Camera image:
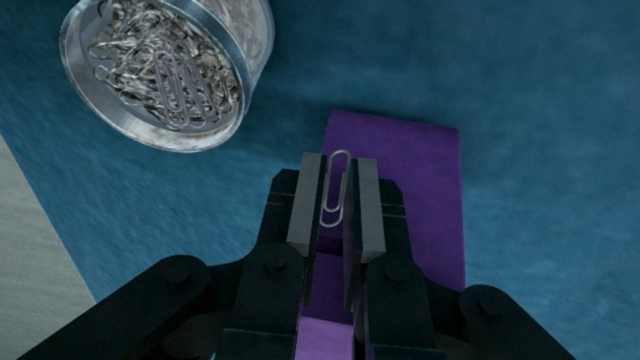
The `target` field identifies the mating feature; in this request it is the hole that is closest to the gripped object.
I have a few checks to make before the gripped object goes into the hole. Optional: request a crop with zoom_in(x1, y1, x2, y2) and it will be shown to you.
zoom_in(270, 140, 420, 290)
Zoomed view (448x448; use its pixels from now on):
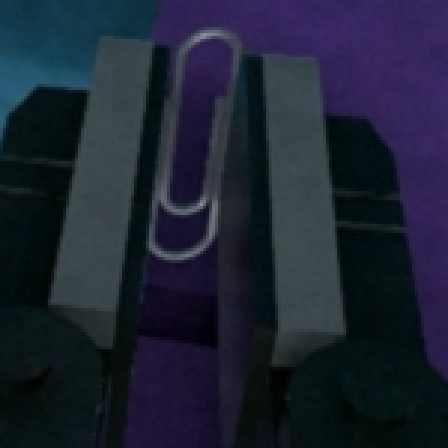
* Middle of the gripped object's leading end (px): (177, 259)
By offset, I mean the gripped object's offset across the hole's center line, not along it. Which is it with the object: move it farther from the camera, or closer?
Move it closer to the camera, 7 mm.
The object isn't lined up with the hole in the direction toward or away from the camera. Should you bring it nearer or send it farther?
Nearer
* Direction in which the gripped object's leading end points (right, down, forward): [-0.09, 0.80, 0.59]
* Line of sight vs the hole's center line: 35°
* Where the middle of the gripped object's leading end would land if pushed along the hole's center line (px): (177, 263)
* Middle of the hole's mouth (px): (193, 318)
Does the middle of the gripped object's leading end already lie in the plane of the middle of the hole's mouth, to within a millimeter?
Yes
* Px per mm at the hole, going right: 9.8
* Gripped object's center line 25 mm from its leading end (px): (203, 62)
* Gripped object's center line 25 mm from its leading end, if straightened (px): (198, 94)
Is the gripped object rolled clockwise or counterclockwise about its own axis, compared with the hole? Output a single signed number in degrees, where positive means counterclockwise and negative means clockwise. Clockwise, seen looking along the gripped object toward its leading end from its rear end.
20
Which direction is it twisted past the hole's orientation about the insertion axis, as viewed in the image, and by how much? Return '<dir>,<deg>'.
counterclockwise,20
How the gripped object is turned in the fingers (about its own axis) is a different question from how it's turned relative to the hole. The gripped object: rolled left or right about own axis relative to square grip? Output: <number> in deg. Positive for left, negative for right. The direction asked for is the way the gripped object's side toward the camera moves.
-15
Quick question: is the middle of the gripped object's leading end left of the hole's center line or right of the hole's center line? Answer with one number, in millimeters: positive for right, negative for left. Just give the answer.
-2
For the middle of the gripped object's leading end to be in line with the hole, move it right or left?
Right
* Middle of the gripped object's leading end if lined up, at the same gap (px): (193, 313)
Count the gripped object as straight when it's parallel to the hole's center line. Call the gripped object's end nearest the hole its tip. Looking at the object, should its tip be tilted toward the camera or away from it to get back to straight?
away
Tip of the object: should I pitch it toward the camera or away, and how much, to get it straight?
Away, 11°
